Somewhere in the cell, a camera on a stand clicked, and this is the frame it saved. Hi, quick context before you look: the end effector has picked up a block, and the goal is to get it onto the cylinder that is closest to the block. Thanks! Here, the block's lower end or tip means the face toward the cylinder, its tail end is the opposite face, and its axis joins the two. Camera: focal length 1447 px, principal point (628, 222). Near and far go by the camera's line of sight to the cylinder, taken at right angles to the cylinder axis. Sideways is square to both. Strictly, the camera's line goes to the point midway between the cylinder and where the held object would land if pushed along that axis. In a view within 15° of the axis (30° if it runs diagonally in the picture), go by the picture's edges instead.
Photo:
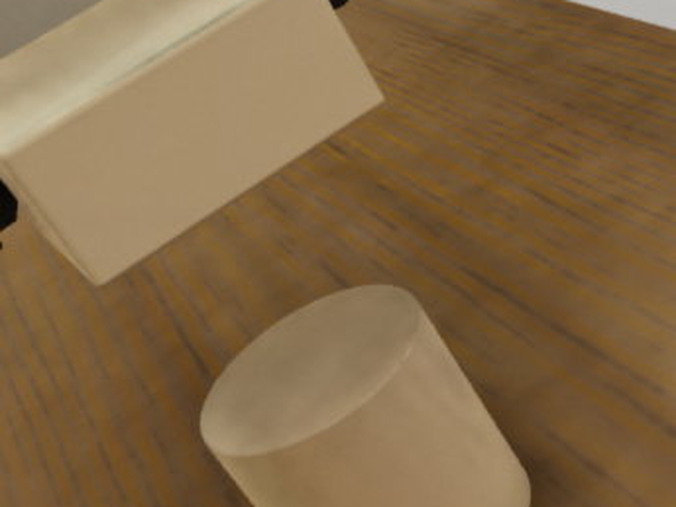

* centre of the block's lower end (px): (170, 157)
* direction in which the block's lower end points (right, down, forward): [0.43, 0.81, 0.39]
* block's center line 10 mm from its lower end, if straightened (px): (117, 79)
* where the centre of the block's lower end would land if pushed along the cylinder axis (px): (314, 367)
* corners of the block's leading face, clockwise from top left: (4, 199), (217, 67), (388, 101), (99, 292)
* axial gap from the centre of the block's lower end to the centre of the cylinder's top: 30.4 mm
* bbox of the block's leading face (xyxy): [4, 67, 388, 292]
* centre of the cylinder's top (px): (308, 363)
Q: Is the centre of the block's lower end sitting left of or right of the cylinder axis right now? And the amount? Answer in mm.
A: 0.3 mm right
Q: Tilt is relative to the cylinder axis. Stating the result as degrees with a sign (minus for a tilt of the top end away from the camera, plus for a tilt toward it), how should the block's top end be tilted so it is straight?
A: +5°
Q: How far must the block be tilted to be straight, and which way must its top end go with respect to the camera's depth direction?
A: 5 degrees, top end toward the camera
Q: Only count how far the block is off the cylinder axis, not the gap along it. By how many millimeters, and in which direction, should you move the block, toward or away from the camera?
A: 1.8 mm away from the camera
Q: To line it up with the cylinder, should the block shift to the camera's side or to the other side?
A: the other side
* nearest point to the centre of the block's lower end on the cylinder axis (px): (165, 154)
